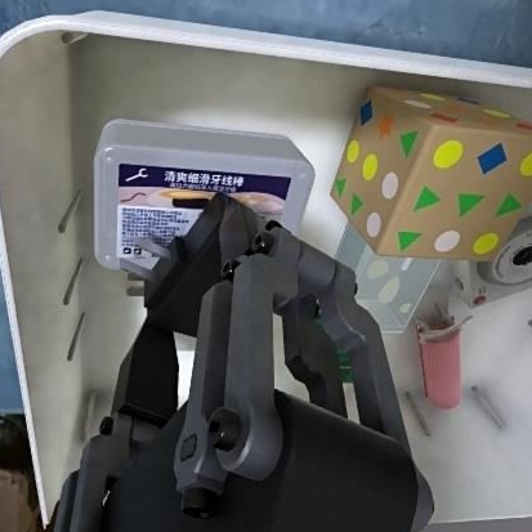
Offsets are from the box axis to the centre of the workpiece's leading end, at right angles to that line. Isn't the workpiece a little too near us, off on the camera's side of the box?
No
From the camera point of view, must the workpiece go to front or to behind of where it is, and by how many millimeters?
To front, 17.9 mm
